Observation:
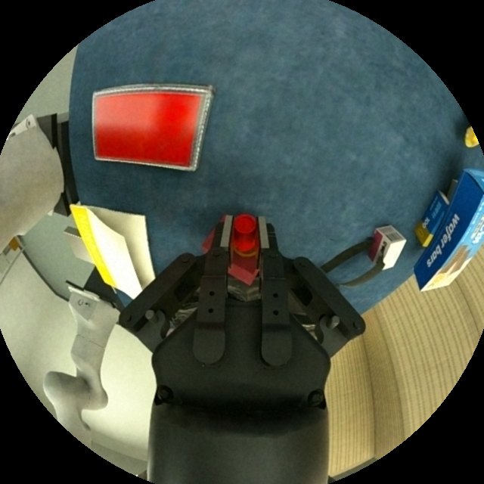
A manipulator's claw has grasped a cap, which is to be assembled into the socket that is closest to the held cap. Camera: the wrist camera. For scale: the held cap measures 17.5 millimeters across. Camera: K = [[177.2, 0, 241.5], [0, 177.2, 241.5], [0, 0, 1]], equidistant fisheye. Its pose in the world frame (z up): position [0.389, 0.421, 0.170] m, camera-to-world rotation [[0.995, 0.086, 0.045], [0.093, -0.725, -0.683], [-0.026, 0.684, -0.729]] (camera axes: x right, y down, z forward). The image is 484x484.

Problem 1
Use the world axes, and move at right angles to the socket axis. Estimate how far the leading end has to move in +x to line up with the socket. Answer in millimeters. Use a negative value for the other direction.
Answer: 2.3
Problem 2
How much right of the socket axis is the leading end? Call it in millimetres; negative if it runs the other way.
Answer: -2.3
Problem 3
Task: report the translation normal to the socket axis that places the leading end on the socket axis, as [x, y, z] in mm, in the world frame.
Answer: [2.3, 1.1, -2.7]
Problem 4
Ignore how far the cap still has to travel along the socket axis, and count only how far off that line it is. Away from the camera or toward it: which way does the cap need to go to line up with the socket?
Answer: away
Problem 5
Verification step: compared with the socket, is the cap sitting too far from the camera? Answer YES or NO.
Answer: NO
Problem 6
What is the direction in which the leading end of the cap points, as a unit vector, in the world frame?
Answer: [0.07, -0.94, -0.32]
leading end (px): (244, 242)
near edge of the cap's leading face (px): (243, 251)
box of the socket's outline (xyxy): [234, 233, 258, 254]
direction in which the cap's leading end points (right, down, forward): [-0.01, 0.47, 0.88]
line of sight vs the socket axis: 27°
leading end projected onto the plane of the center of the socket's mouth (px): (244, 245)
